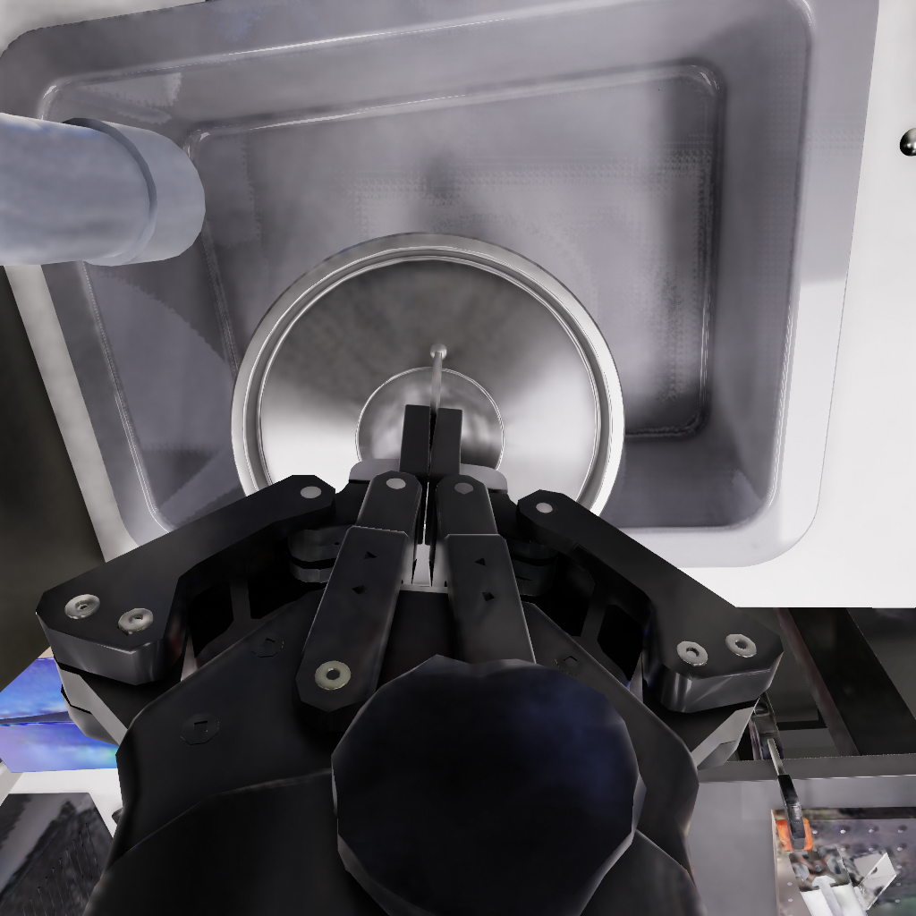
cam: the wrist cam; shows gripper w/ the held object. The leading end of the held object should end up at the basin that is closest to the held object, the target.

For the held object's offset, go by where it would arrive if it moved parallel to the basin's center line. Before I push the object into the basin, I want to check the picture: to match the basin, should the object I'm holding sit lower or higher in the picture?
higher
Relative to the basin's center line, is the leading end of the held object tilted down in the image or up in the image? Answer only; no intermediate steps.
Down
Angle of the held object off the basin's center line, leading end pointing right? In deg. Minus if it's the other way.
-11
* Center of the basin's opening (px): (416, 318)
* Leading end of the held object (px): (430, 432)
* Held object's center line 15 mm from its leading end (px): (430, 445)
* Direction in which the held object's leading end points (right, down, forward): [-0.04, -0.29, 0.96]
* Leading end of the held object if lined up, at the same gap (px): (404, 330)
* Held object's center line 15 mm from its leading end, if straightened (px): (420, 450)
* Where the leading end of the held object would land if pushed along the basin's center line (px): (439, 414)
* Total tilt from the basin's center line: 12 deg
